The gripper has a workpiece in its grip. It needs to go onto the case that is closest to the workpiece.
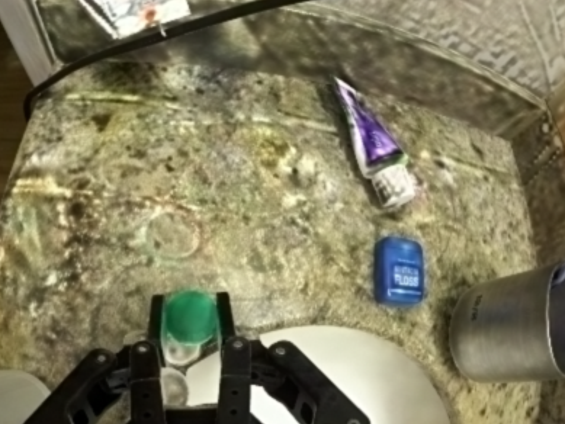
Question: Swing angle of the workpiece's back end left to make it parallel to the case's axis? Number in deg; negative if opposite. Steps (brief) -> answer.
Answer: Leading end at (191, 319)
10 mm back along its center line: (191, 315)
If it were straight, that would be at (191, 318)
The difference has a component of 0.2 px left
At about 1.81 px/mm, that's 0.2 / 1.81 = 0.1 mm
Its back end leans asin(0.1 / 10) = 1° that way, so its leading end points right
=> -1

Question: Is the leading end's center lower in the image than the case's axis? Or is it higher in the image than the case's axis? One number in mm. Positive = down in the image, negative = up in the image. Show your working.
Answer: Leading end at (191, 319), case at (180, 344)
Gap along the axis ≈ 19.8 mm
Pushed straight on, it lands at (191, 321)
Its miss has a component of 23.6 px up in the image
Scale that way ≈ 1.55 px/mm
Offset = 23.6 / 1.55 = 15.2 mm
=> -15.2

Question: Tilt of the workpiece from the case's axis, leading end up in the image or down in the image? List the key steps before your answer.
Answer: Leading end at (191, 319)
10 mm back along its center line: (191, 315)
If it were straight, that would be at (191, 318)
The difference has a component of 2.5 px up in the image
At about 1.79 px/mm, that's 2.5 / 1.79 = 1.4 mm
Its back end leans asin(1.4 / 10) = 8° that way, so its leading end points down in the image
=> Down

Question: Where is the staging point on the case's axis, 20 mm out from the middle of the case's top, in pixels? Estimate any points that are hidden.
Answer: (180, 345)

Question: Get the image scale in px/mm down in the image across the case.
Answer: 1.6
